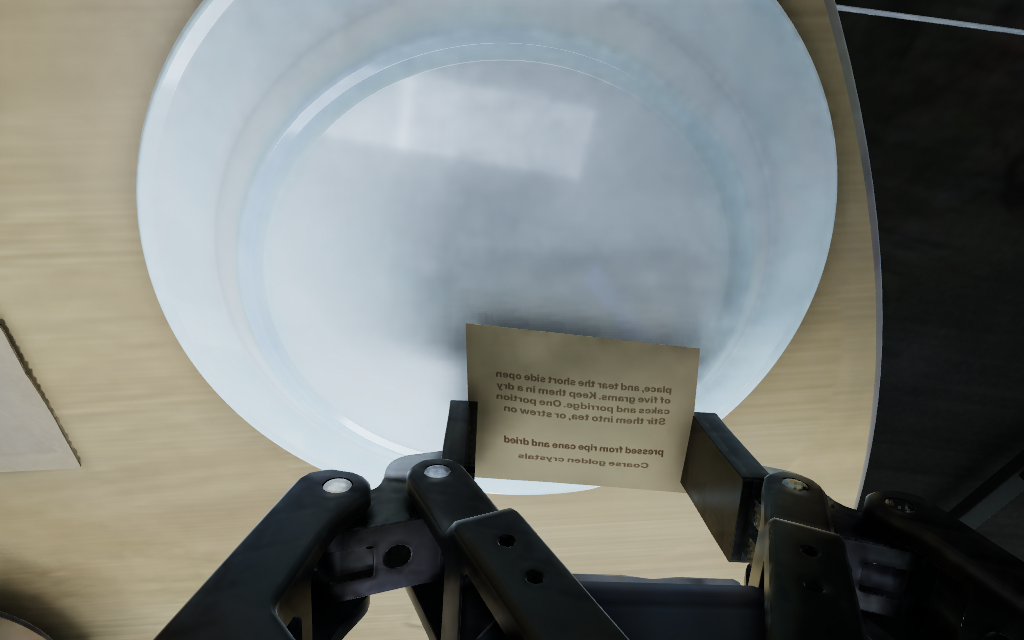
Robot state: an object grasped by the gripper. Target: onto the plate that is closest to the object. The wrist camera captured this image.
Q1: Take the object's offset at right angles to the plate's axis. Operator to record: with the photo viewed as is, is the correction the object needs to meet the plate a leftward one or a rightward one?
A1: Leftward
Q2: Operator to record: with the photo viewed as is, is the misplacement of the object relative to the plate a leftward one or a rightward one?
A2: Rightward
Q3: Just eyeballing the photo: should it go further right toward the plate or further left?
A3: It should go further left.
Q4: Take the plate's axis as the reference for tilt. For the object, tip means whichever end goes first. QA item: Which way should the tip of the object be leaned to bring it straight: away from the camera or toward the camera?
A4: The tip should be leaned 13° toward the camera.
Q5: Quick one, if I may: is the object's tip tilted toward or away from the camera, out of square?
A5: Away
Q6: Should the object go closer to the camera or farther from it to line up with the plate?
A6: Closer
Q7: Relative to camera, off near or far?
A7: Far
